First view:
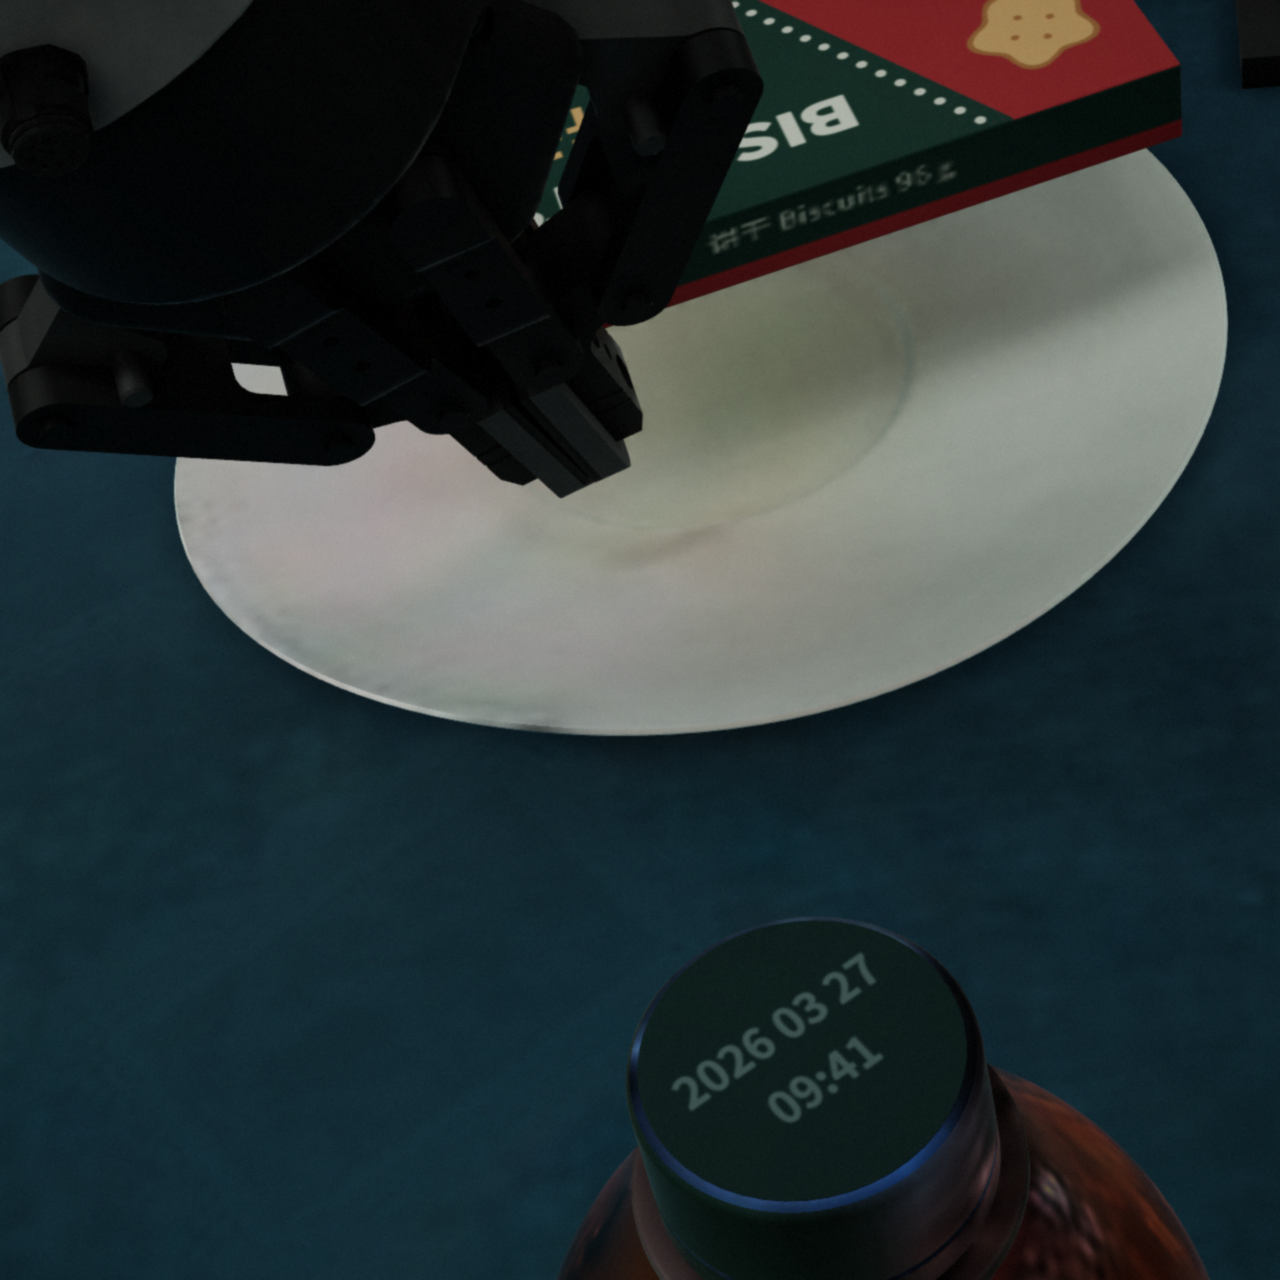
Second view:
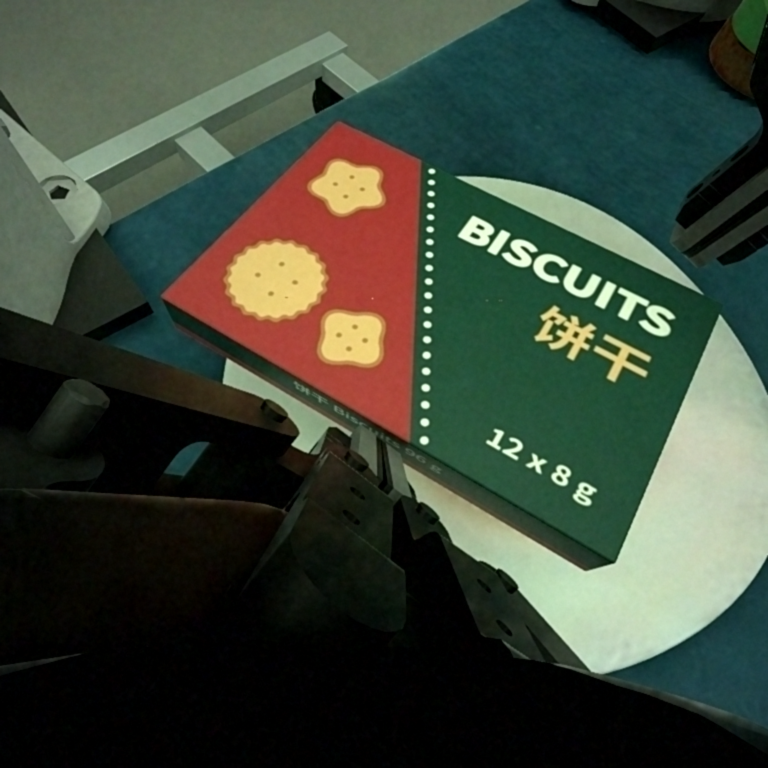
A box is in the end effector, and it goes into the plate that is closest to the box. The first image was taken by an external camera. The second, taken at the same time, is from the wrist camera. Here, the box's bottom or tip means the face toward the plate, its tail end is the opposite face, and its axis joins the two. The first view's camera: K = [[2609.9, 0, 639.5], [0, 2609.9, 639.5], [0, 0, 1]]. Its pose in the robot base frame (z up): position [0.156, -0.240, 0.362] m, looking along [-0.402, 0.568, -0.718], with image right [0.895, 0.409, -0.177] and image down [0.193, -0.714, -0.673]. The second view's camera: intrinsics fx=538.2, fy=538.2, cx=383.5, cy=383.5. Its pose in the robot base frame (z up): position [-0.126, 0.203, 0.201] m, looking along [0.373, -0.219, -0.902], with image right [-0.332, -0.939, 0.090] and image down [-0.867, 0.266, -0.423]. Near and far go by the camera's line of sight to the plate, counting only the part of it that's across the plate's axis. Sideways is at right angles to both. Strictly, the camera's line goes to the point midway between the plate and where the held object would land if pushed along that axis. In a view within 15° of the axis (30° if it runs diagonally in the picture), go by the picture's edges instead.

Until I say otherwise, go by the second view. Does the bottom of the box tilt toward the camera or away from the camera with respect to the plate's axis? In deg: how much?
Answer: 1 degree toward
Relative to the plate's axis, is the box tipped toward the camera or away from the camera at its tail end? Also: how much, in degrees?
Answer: 1 degree away
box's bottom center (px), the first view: (765, 122)
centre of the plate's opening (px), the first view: (681, 341)
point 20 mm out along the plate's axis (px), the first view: (664, 265)
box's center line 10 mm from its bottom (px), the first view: (758, 81)
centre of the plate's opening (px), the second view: (508, 384)
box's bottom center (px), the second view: (446, 329)
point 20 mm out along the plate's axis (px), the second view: (525, 360)
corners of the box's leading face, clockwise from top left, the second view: (339, 153), (690, 330), (597, 579), (175, 328)
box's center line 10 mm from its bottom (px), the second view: (452, 312)
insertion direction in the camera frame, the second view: [-0.09, 0.42, 0.90]
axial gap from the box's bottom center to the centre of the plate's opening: 35.4 mm
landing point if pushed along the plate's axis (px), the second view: (428, 377)
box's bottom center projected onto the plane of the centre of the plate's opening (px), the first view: (789, 259)
